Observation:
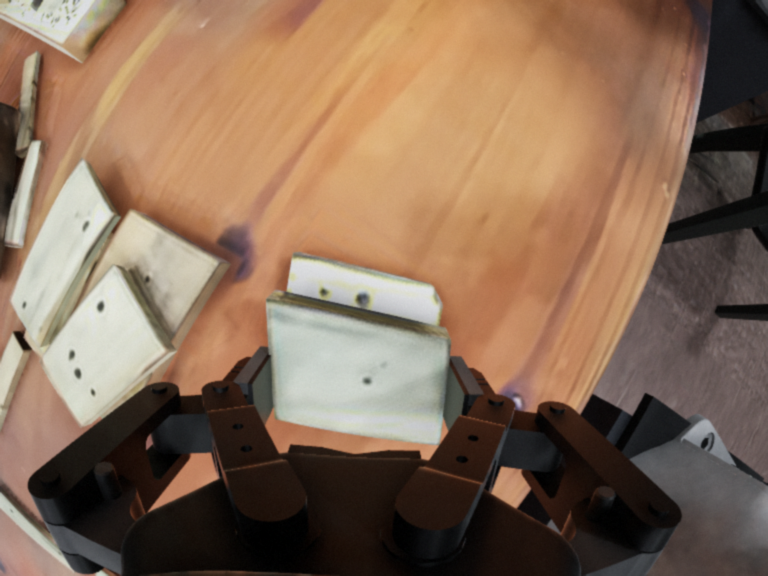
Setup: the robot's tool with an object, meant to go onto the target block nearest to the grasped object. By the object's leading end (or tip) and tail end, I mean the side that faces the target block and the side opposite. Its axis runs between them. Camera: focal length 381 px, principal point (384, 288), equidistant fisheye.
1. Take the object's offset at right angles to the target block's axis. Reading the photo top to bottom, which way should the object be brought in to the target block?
Toward the top
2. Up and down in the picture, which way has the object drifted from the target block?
Down
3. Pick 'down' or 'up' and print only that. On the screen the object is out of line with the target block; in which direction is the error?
down
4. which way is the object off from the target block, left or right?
left
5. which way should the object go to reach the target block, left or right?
right
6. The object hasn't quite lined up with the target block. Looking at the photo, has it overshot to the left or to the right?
It has overshot to the left.
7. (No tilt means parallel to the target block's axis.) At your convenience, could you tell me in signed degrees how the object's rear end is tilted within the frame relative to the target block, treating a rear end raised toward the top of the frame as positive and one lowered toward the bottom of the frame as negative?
-7°
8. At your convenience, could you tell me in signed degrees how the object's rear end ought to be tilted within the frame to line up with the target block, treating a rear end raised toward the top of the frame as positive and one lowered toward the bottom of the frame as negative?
+7°
